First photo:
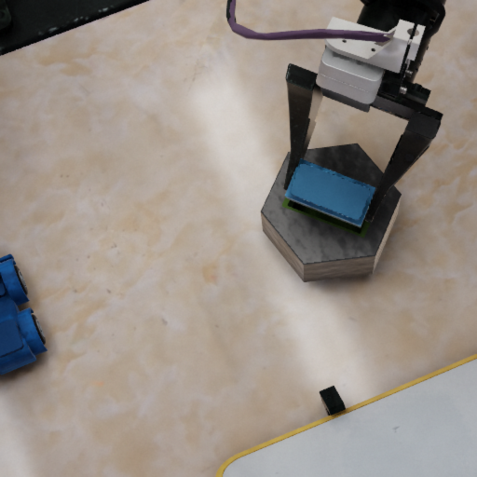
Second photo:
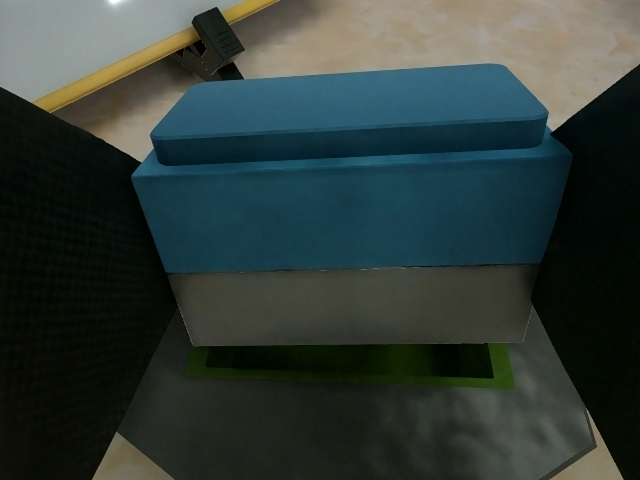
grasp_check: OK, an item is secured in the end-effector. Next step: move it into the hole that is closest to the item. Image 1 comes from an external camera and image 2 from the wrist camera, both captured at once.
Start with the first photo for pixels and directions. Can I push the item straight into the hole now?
Not yet. Tilt the item's tail end 18° further from the camera, pivoting on its leading end. Move the item 2 mm nearer to the camera. Then slide it straight in.

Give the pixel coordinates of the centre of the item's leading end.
[331, 195]

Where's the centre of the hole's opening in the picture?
[330, 202]

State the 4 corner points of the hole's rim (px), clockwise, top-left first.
[302, 172], [374, 199], [360, 233], [287, 205]

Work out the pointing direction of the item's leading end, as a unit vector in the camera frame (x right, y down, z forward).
[0.11, 0.04, 0.99]

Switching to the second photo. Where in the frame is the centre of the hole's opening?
[348, 307]

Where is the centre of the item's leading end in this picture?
[352, 289]

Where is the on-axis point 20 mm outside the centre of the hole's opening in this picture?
[351, 262]

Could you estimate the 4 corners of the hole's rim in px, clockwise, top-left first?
[228, 249], [471, 256], [494, 378], [205, 367]

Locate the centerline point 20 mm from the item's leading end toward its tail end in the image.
[348, 213]

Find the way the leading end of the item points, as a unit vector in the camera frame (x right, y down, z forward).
[0.08, 0.80, 0.59]

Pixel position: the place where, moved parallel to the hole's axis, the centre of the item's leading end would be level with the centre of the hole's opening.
[350, 313]

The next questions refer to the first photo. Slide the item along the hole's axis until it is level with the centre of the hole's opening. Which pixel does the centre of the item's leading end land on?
[331, 200]
